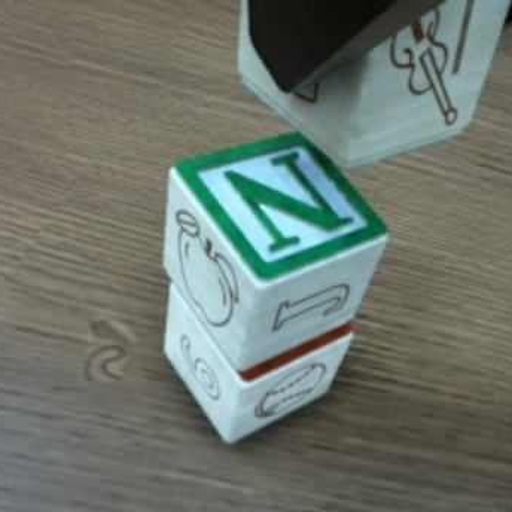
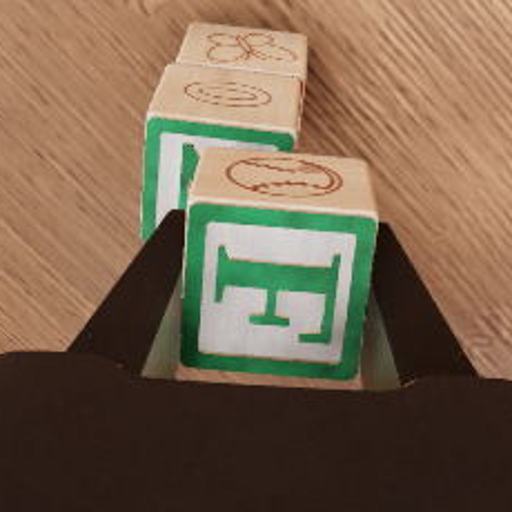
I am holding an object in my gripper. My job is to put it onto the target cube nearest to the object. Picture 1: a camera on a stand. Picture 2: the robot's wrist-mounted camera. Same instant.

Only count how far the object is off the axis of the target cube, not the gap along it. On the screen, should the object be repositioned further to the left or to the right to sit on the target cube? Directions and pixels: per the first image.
It should be repositioned further to the left.
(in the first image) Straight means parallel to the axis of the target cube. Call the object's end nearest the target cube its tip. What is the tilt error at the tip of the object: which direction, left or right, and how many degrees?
Right, 5.9°
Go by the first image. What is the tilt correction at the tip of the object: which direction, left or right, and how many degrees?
Left, 5.9°
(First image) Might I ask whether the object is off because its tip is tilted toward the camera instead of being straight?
Yes
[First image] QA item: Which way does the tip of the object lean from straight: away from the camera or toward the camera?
The tip leans 6.8° toward the camera.
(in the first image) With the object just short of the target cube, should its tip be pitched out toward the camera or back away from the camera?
Back away from the camera
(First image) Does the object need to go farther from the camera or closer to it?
Closer to the camera, by 11.2 mm.
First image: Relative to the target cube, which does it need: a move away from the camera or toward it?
toward
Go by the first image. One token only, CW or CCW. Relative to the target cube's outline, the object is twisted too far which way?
CCW
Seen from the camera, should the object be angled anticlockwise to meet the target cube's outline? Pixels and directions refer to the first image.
No
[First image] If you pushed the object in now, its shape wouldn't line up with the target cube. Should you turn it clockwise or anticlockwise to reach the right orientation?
Turn it clockwise.
